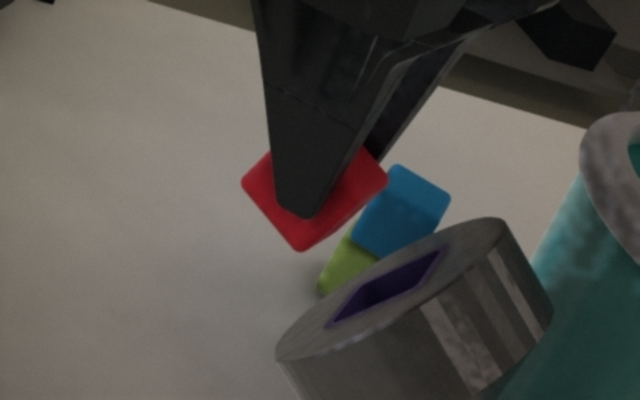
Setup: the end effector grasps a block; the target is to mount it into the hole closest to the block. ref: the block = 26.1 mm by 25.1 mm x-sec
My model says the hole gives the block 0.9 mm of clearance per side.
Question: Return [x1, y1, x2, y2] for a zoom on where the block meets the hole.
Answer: [250, 140, 480, 370]
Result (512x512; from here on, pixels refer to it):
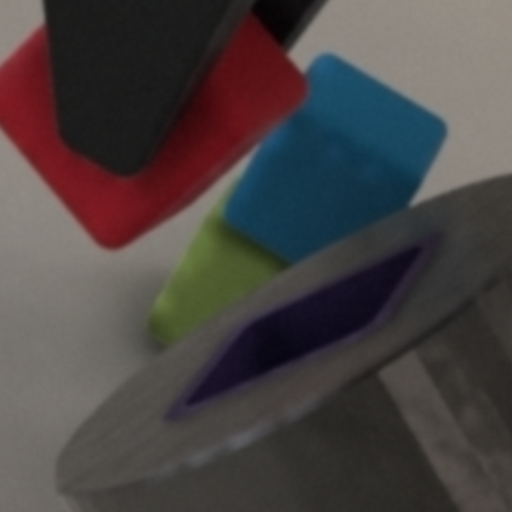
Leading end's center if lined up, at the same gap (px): [216, 174]

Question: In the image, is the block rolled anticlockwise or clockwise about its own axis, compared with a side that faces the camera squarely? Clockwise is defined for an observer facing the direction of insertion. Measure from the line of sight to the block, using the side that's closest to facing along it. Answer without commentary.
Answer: Clockwise
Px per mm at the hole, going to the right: 8.2

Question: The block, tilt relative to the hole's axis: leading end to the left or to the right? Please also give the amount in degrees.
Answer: Right, 9 degrees

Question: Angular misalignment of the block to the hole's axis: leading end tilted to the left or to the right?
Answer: Right
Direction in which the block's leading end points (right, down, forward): [0.64, 0.76, -0.10]
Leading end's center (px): [215, 174]
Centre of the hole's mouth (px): [305, 324]
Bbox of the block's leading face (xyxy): [105, 89, 321, 262]

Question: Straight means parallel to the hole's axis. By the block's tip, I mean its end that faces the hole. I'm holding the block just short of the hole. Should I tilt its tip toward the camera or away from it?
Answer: Away from the camera.

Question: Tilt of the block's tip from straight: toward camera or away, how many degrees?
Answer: Toward, 13°
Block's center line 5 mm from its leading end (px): [188, 143]
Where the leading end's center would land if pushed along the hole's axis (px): [304, 324]

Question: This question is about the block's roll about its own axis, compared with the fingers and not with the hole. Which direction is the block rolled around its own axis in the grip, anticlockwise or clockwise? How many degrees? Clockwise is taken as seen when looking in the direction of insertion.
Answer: Anticlockwise, 1 degree
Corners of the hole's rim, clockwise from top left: [248, 322], [428, 240], [369, 327], [178, 411]
